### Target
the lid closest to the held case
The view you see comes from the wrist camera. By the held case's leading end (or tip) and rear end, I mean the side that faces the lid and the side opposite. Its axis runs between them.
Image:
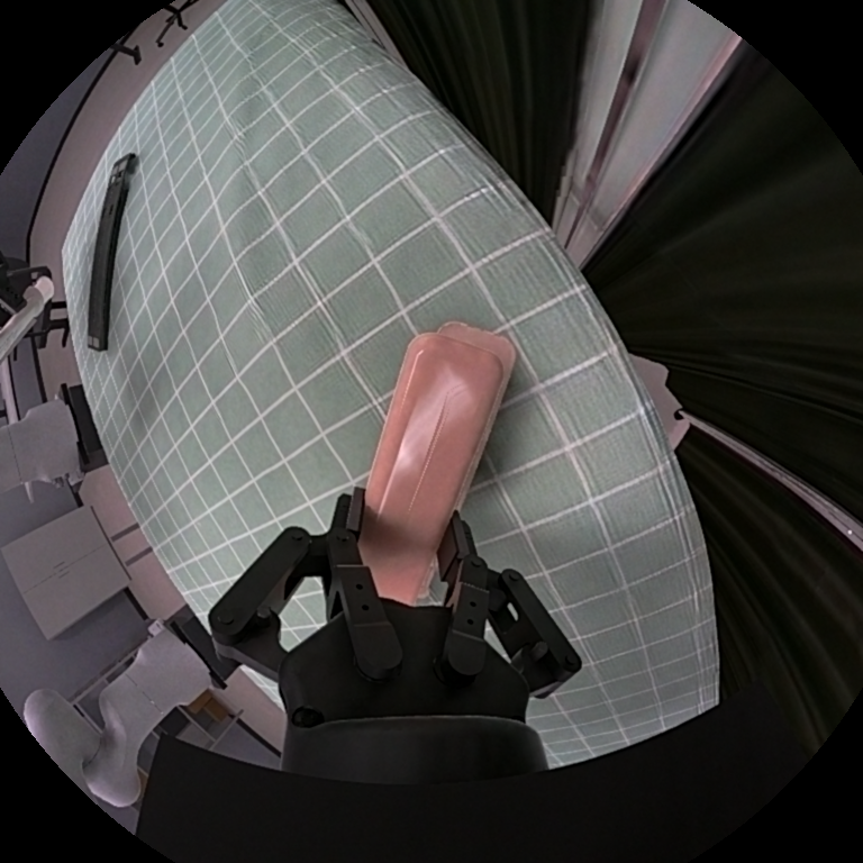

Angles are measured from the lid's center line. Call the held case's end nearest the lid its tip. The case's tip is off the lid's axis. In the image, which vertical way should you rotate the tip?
Down
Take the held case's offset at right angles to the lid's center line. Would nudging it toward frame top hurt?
No
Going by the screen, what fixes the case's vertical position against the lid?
Bring it higher
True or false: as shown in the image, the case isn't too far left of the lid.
False
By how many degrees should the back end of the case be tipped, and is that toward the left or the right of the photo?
22°, toward the left.
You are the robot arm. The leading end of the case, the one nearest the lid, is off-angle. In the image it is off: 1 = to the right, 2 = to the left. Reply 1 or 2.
2
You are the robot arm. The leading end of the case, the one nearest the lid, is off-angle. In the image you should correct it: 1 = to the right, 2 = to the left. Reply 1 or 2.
1
